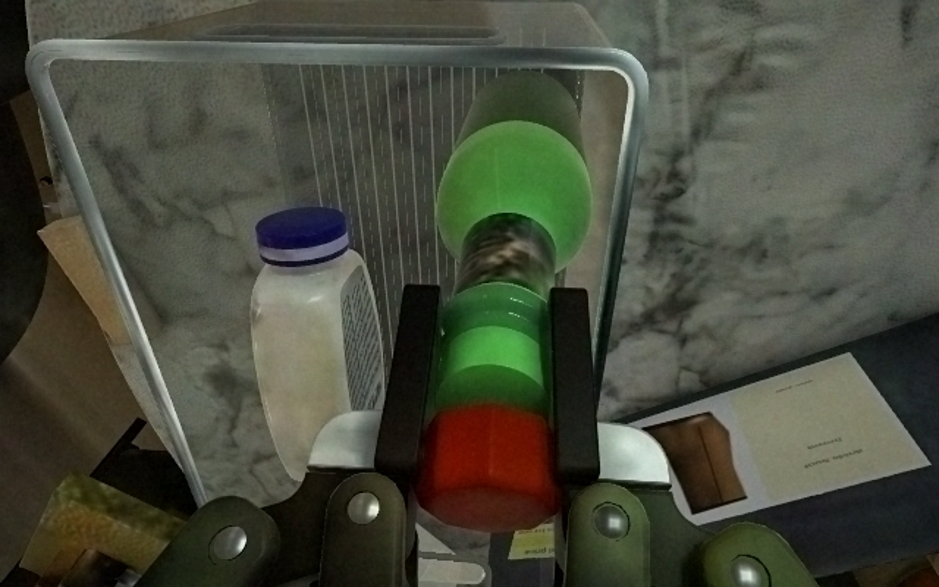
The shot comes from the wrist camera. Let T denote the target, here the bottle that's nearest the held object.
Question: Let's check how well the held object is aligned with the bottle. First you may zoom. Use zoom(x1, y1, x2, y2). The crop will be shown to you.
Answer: zoom(410, 320, 640, 550)
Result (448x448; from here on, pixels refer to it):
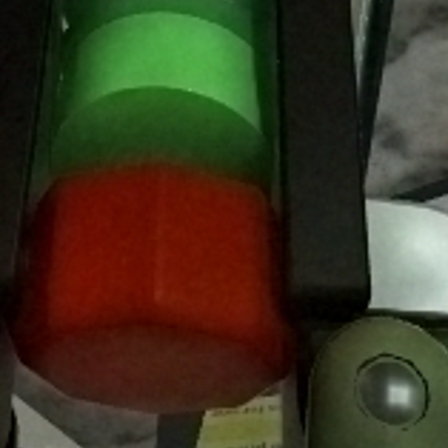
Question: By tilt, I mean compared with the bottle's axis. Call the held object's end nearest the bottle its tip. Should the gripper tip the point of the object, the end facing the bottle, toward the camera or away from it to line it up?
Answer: Away from it
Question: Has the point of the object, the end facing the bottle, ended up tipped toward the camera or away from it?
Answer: Toward the camera
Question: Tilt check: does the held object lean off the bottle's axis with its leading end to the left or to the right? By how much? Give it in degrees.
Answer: Left, 4°
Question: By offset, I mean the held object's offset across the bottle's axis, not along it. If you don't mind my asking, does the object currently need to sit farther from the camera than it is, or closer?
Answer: closer
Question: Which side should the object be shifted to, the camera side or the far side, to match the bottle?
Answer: The camera side, 2.7 mm.
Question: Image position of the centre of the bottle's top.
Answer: (161, 175)
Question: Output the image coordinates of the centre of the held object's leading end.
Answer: (157, 227)
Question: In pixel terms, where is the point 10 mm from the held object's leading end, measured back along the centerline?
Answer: (153, 332)
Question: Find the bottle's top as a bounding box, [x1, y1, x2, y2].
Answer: [47, 85, 276, 256]
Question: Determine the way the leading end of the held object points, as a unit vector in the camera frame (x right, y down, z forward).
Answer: [0.06, -0.76, 0.65]
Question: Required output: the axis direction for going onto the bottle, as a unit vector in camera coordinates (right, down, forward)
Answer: [0.11, -0.53, 0.84]
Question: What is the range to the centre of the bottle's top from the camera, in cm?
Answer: 10.9 cm
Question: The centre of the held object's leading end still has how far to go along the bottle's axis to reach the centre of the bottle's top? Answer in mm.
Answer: 4.0 mm
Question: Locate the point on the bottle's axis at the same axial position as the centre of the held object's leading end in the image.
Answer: (158, 206)
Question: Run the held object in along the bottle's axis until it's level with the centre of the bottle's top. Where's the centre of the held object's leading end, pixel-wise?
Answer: (160, 196)
